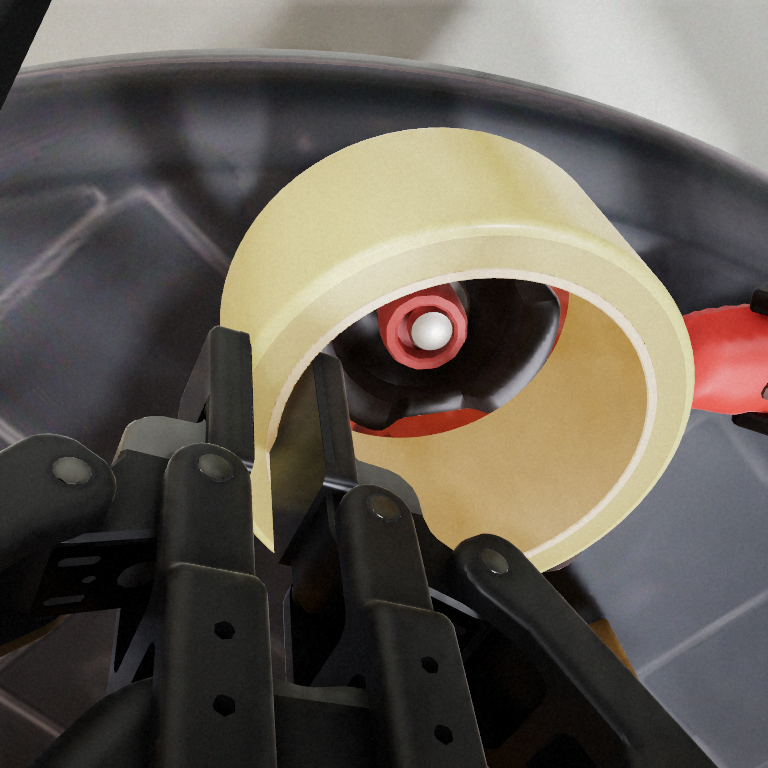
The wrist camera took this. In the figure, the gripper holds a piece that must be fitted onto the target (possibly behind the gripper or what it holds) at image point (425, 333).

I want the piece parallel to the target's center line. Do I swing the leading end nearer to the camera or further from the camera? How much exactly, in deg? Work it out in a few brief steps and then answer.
If it were straight, the piece would be seen about 24° from end-on
It's seen about 34° from end-on
Its rear end leans 34 - 24 = 10° further from the camera, so its leading end points nearer to the camera
=> 10° further
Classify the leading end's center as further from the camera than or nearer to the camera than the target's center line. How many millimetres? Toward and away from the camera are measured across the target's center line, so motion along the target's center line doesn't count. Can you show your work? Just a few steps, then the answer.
Leading end at (420, 319), target at (425, 333)
Gap along the axis ≈ 13.2 mm
Pushed straight on, it lands at (413, 300)
Its miss has a component of 35.3 px nearer to the camera
Scale that way ≈ 3.45 px/mm
Offset = 35.3 / 3.45 = 10.2 mm
=> 10.2 mm nearer
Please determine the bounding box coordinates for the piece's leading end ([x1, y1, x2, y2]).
[221, 126, 610, 466]
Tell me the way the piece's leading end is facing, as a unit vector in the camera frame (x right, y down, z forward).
[-0.15, -0.59, 0.80]
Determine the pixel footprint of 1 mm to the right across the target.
3.7
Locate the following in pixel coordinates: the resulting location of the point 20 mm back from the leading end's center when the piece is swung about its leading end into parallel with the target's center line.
(432, 352)
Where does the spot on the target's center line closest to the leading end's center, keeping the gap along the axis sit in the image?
(432, 353)
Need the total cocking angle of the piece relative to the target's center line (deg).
10
